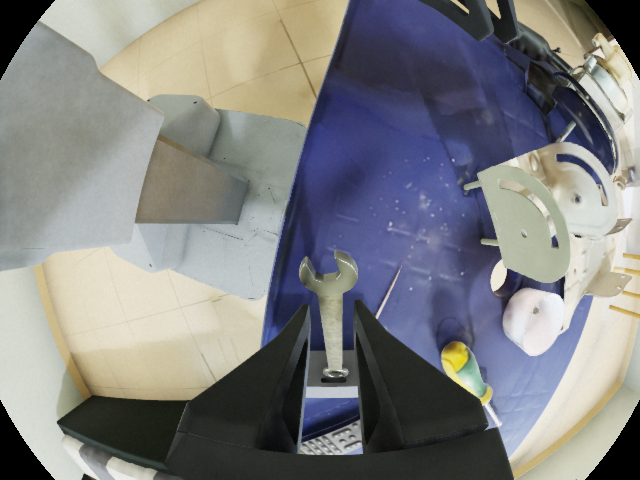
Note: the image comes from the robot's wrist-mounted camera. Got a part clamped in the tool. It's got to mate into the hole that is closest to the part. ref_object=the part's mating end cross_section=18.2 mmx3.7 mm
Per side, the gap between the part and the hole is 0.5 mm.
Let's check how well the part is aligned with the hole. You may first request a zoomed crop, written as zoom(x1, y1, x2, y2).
zoom(300, 300, 400, 400)
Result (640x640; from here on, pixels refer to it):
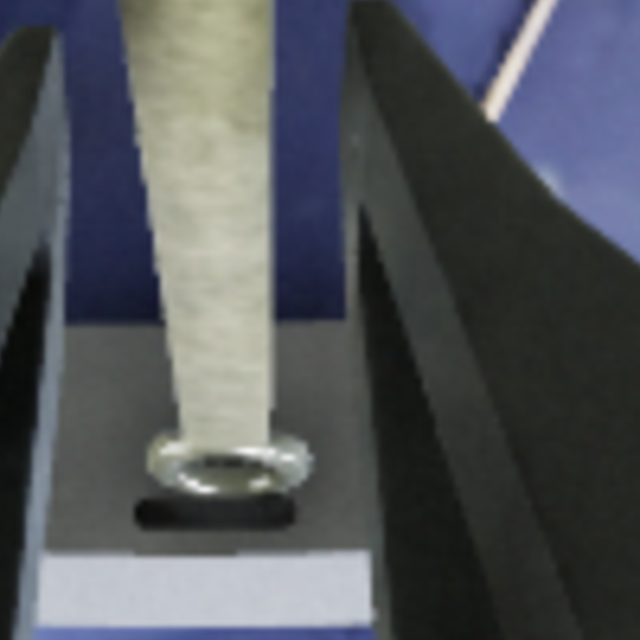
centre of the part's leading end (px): (230, 487)
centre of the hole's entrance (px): (215, 513)
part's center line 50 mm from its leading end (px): (217, 307)
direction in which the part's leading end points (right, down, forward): [0.08, 0.78, 0.62]
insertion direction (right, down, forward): [0.06, 0.87, 0.49]
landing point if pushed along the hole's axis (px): (230, 496)
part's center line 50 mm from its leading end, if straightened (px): (222, 232)

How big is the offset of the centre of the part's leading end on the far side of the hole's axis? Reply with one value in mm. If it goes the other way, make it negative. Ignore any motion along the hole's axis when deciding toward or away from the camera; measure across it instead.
2.2

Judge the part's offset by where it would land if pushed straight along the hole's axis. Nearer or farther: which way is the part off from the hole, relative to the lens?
Farther

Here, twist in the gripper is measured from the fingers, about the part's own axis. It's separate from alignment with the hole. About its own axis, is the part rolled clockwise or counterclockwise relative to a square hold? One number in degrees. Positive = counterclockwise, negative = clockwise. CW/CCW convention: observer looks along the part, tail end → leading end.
-3

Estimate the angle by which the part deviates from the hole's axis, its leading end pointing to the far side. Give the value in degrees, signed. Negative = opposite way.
10

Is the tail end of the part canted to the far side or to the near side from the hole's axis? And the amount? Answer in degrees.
near side, 10 degrees

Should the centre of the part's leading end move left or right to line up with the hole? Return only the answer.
left

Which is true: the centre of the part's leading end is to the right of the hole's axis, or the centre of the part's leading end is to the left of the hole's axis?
right
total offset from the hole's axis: 2.8 mm
